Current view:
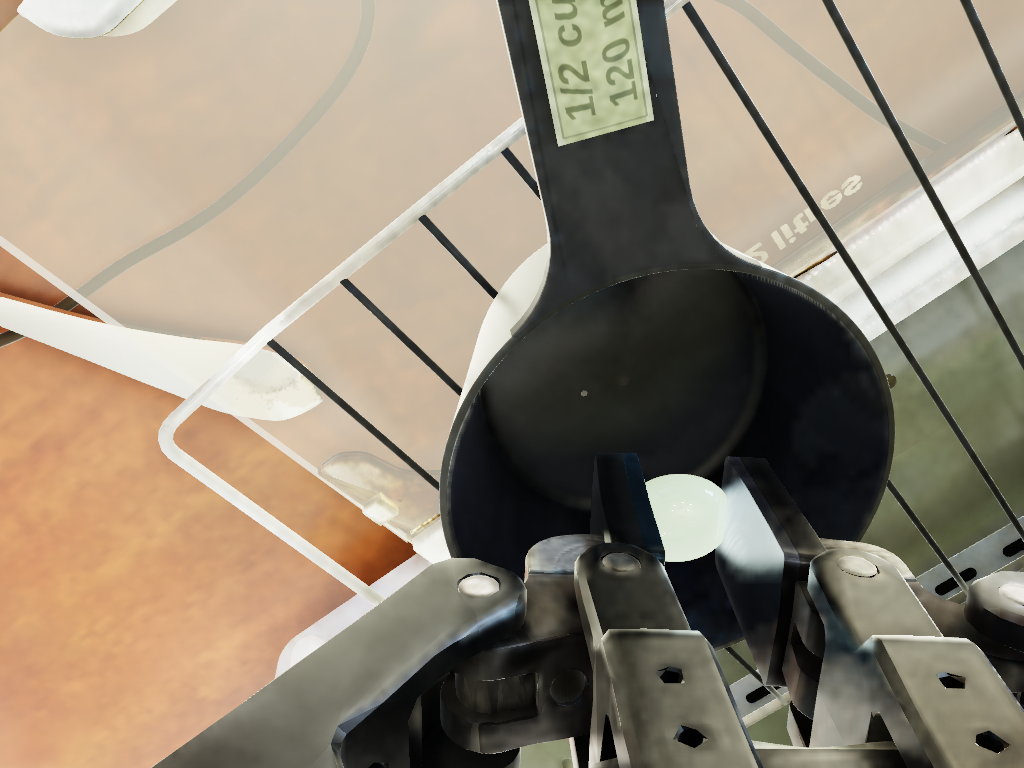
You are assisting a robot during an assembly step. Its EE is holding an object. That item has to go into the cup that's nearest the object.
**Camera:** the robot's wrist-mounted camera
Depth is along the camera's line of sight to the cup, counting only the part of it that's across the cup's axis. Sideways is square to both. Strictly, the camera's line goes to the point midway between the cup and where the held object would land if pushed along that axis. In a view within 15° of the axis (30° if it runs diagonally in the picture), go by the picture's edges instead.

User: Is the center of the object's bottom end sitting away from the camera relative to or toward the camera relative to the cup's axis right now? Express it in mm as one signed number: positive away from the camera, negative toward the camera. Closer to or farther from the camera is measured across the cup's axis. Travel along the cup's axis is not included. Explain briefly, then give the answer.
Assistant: Leading end at (674, 501), cup at (670, 493)
Gap along the axis ≈ 3.1 mm
Pushed straight in, it lands at (669, 490)
Its miss has a component of 3.7 px toward the camera
Scale that way ≈ 4.09 px/mm
Offset = 3.7 / 4.09 = 0.9 mm
Answer: -0.9
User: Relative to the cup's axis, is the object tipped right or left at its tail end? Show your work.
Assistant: Leading end at (674, 501)
10 mm back along its center line: (681, 546)
If it were straight, that would be at (691, 540)
The difference has a component of 11.0 px left
At about 6.01 px/mm, that's 11.0 / 6.01 = 1.8 mm
Its tail end leans asin(1.8 / 10) = 10° that way, so its leading end points right
Answer: left
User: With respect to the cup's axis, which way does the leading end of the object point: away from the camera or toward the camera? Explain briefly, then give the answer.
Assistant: If it were straight, the object would be seen about 45° from end-on
It's seen about 50° from end-on
Its tail end leans 50 - 45 = 5° away from the camera, so its leading end points toward the camera
Answer: toward
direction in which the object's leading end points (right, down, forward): [0.00, -0.67, 0.74]
